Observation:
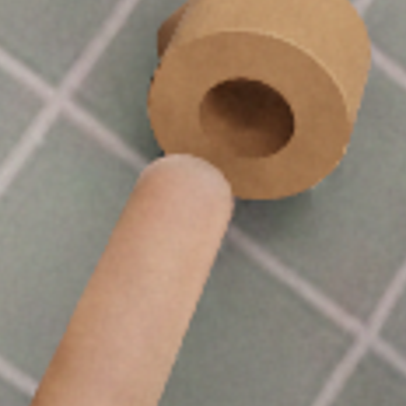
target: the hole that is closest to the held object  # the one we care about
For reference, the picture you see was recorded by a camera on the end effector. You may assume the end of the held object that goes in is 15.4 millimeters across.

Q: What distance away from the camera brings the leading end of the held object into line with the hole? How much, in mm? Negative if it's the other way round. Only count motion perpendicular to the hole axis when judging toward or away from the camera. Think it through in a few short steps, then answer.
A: Leading end at (190,183), hole at (245,119)
Gap along the axis ≈ 20.5 mm
Pushed straight in, it lands at (221,108)
Its miss has a component of 2.0 px towards the camera
Scale that way ≈ 4.9 px/mm
Offset = 2.0 / 4.9 = 0.4 mm
Answer: 0.4

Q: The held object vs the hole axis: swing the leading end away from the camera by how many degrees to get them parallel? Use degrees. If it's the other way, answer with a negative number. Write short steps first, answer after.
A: If it were straight, the held object would be seen about 41° from end-on
It's seen about 42° from end-on
Its back end leans 42 - 41 = 1° away from the camera, so its leading end points towards the camera
Answer: 1
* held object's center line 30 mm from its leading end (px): (132,316)
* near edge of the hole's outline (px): (261,81)
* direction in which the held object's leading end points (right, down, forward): [0.35, -0.68, 0.65]
